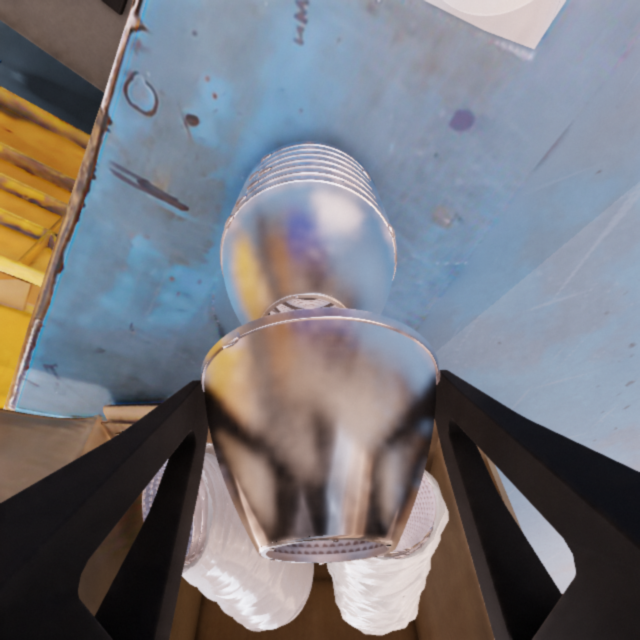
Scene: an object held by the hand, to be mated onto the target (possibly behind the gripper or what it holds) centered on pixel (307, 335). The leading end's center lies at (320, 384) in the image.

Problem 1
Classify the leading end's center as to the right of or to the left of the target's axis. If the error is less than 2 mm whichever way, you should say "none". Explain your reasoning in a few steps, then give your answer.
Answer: Leading end at (320, 384), target at (307, 335)
Gap along the axis ≈ 10.7 mm
Pushed straight on, it lands at (319, 360)
Its miss has a component of 12.5 px to the right
Scale that way ≈ 3.1 px/mm
Offset = 12.5 / 3.1 = 4.0 mm
So: Right
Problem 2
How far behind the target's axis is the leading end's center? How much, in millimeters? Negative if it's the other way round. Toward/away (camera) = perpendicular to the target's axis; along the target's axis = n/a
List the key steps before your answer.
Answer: Leading end at (320, 384), target at (307, 335)
Gap along the axis ≈ 10.7 mm
Pushed straight on, it lands at (319, 360)
Its miss has a component of 24.7 px away from the viewer
Scale that way ≈ 2.31 px/mm
Offset = 24.7 / 2.31 = 10.7 mm
So: 10.7
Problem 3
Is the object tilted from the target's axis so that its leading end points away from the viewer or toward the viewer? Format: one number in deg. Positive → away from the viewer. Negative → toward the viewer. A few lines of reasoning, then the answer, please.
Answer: Leading end at (320, 384)
30 mm back along its center line: (324, 485)
If it were straight, that would be at (322, 474)
The difference has a component of 13.4 px away from the viewer
At about 2.11 px/mm, that's 13.4 / 2.11 = 6.4 mm
Its tail end leans asin(6.4 / 30) = 12° that way, so its leading end points toward the viewer
So: -12
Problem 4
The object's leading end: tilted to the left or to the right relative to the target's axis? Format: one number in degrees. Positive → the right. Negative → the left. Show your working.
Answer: Leading end at (320, 384)
30 mm back along its center line: (324, 485)
If it were straight, that would be at (322, 474)
The difference has a component of 3.2 px to the right
At about 3.96 px/mm, that's 3.2 / 3.96 = 0.8 mm
Its tail end leans asin(0.8 / 30) = 2° that way, so its leading end points to the left
So: -2
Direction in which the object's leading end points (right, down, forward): [-0.04, -0.76, 0.64]
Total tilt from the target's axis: 12 deg
